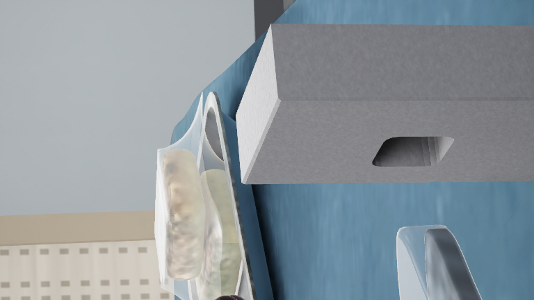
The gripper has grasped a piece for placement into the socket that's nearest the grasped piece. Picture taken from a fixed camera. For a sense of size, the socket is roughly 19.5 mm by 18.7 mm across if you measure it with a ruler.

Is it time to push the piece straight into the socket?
No. Swing the piece's rear end 5° to the left, pivoting on its leading end. Turn it 6° anticlockwise, as seen from its rear end. Then guide it straight in.

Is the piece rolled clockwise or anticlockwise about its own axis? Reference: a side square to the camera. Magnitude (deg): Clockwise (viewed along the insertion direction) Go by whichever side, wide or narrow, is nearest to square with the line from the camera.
25° clockwise

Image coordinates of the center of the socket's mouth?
[412, 151]

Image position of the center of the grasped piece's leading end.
[420, 224]

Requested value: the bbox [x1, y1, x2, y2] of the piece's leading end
[396, 220, 444, 229]

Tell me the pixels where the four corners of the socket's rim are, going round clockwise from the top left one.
[386, 136], [457, 136], [436, 166], [369, 166]

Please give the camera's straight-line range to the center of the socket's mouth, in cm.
44.7 cm

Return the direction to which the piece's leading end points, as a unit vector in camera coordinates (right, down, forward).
[-0.17, -0.91, 0.38]

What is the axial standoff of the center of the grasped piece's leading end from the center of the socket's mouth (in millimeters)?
20.4

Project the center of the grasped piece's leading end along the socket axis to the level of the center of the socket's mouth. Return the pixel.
[411, 151]

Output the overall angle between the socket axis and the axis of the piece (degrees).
5
